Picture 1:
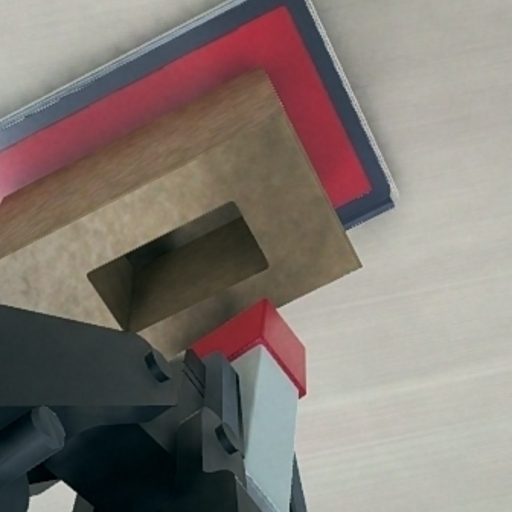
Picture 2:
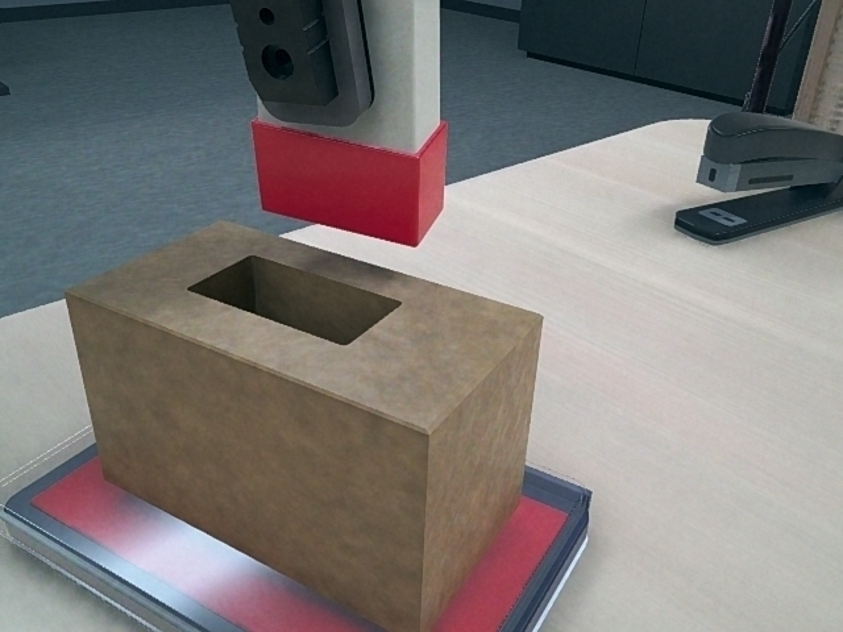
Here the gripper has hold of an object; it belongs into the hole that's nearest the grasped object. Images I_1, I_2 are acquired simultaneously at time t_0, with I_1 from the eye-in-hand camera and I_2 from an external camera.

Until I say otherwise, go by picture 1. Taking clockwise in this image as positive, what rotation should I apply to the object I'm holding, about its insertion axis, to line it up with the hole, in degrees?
+10°

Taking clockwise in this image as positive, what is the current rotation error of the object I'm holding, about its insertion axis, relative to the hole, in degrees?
-10°

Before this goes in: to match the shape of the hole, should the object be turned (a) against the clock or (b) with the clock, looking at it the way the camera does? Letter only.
b

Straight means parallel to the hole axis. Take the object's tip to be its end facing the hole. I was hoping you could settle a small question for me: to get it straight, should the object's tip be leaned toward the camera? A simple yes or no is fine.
Yes

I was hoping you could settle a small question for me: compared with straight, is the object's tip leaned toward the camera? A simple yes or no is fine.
No

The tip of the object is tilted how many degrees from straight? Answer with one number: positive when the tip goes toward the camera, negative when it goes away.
-7°

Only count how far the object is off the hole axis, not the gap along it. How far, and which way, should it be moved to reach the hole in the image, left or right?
10.0 mm left

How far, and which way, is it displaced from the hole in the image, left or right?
10.0 mm right

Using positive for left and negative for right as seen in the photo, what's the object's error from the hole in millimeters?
-10.0 mm

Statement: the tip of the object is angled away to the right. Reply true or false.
true

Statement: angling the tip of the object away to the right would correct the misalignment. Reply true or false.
false

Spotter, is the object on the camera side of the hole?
No

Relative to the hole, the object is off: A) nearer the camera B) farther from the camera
B

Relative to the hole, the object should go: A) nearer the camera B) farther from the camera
A
